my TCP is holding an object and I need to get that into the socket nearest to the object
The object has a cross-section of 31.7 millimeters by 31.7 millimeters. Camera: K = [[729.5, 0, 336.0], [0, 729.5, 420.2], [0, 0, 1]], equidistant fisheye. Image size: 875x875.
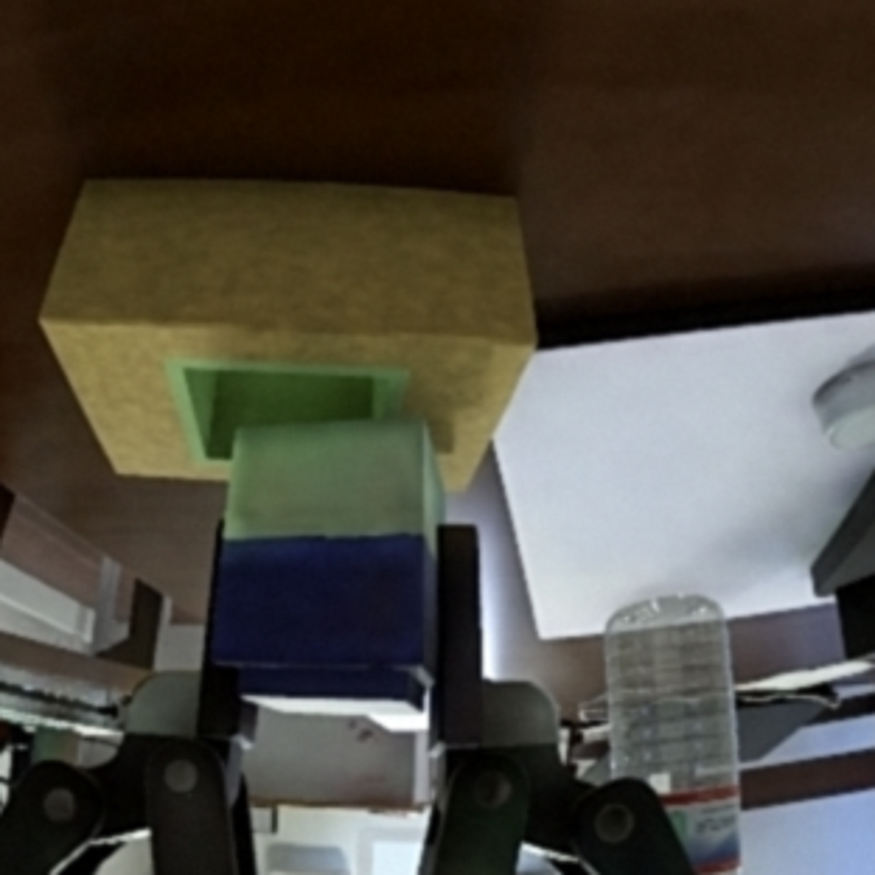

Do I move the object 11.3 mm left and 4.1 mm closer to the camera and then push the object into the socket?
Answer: Not yet. Turn the object 16 degrees clockwise, as seen from its tail end. Then make that move, and guide it straight in.
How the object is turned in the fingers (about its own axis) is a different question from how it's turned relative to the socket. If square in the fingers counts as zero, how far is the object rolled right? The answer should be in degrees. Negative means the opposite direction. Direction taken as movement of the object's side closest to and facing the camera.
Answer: -12
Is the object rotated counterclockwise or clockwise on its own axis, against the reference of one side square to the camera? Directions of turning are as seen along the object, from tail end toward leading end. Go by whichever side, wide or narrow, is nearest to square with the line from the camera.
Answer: Counterclockwise
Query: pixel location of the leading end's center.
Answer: (348,461)
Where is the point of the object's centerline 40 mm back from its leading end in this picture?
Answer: (337,684)
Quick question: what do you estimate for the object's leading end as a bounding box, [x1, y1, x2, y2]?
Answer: [234, 414, 445, 497]
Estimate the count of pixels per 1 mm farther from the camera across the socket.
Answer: 2.7
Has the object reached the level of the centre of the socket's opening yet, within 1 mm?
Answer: No
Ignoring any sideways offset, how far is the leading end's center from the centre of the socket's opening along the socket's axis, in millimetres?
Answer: 5.0 mm
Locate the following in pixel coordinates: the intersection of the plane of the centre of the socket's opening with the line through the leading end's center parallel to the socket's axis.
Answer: (349,436)
